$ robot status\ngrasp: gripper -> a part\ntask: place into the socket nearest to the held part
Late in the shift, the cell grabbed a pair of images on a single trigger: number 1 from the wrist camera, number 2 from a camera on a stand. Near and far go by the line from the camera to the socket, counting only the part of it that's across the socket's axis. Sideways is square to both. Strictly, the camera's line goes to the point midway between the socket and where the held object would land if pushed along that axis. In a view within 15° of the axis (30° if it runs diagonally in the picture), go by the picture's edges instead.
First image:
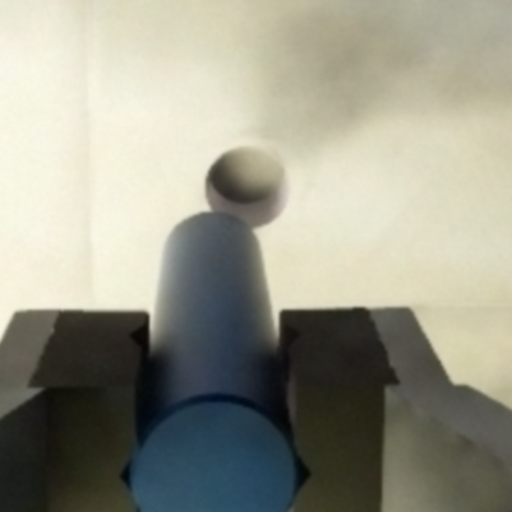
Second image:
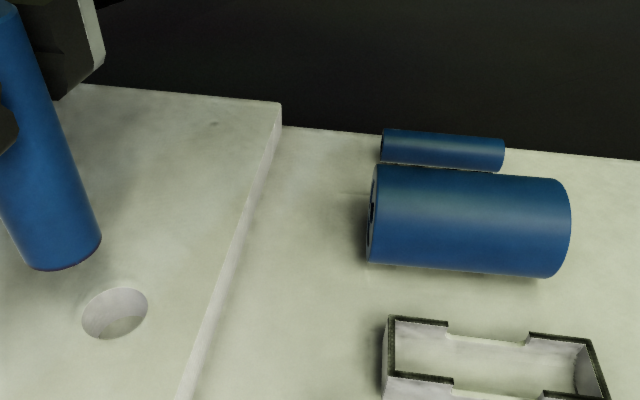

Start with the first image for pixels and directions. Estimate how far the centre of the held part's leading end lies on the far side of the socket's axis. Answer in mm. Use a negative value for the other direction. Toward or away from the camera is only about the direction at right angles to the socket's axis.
-0.4
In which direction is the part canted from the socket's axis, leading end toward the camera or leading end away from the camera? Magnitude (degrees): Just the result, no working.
away, 1°
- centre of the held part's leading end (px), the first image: [212, 258]
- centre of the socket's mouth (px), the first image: [248, 187]
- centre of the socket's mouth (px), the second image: [115, 311]
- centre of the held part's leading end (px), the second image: [63, 245]
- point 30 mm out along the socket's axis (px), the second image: [83, 233]
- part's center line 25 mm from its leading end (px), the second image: [19, 148]
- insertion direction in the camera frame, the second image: [-0.04, 0.75, 0.66]
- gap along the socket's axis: 32.9 mm
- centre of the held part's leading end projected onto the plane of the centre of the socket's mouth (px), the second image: [103, 333]
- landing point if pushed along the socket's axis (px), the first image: [213, 187]
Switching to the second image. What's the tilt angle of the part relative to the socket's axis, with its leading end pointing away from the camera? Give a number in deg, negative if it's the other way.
-2
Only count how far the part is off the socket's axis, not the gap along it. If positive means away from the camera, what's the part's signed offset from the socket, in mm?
-5.0 mm
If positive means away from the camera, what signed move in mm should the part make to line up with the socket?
+5.0 mm
